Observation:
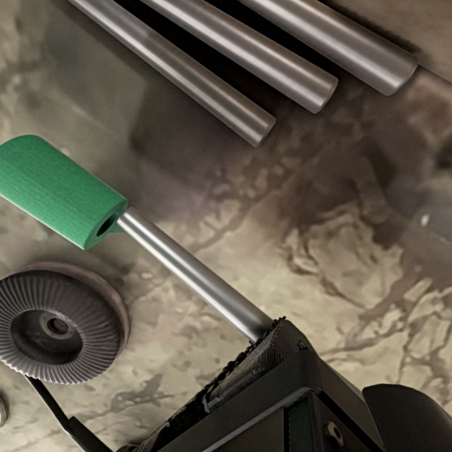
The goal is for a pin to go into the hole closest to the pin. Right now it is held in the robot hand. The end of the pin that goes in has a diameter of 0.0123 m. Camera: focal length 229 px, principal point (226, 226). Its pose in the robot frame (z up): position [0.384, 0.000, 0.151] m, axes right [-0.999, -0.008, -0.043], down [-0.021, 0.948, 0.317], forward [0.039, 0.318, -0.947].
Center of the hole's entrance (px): (107, 224)
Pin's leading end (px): (123, 214)
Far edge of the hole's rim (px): (110, 225)
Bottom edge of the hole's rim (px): (97, 236)
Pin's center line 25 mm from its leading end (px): (165, 249)
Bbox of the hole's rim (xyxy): [96, 212, 117, 236]
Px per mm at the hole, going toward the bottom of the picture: 2.3
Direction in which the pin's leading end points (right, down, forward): [-0.74, -0.66, -0.11]
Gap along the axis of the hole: 3.3 mm
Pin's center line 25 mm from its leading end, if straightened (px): (168, 246)
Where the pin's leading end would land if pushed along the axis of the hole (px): (117, 209)
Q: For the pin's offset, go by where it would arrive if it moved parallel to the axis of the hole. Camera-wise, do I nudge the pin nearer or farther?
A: farther
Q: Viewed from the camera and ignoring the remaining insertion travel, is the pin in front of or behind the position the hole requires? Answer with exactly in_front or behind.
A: in_front
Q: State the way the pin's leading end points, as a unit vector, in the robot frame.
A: [0.75, -0.65, -0.07]
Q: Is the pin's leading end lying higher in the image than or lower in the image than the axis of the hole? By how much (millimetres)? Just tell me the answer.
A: Higher, 7.8 mm
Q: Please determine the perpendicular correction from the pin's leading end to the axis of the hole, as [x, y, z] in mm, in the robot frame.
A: [5.2, 6.8, 0.9]
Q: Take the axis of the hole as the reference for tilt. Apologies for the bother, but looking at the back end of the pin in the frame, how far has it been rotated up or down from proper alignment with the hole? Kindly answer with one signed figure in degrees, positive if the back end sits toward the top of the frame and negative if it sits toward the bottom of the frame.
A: -4.9°
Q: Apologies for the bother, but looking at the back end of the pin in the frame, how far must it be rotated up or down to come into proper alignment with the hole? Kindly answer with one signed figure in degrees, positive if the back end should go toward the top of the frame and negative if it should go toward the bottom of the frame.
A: +4.9°
